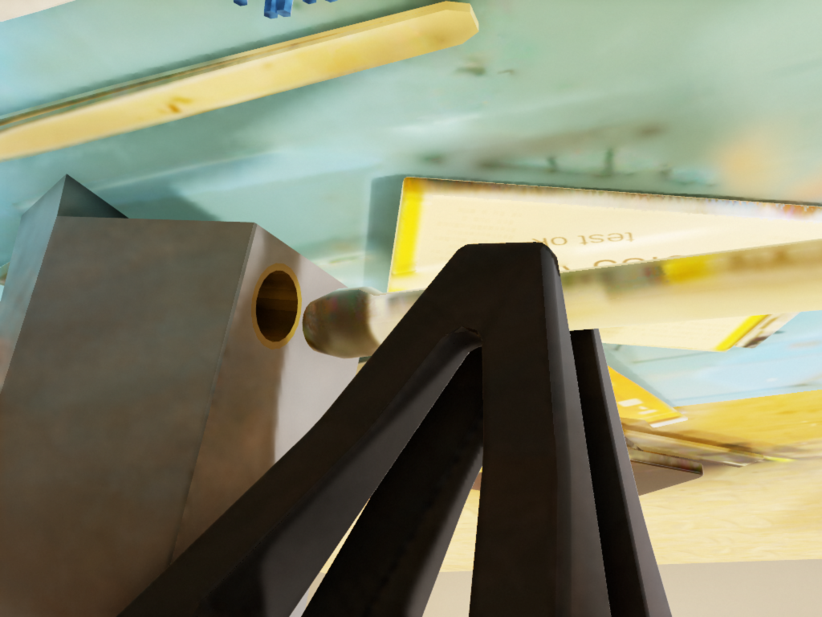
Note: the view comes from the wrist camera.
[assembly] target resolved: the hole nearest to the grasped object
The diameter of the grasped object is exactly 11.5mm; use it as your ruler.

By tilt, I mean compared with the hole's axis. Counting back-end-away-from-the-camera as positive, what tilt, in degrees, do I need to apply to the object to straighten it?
8 degrees

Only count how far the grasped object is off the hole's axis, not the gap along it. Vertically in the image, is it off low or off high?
Low

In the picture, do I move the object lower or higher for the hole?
Move it higher in the picture.

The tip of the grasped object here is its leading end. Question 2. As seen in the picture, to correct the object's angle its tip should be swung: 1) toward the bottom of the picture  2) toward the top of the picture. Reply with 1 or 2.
2

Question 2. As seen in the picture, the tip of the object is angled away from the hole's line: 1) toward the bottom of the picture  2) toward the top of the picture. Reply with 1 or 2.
1

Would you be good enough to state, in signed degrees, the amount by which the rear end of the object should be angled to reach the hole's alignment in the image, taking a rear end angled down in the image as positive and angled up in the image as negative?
+9°
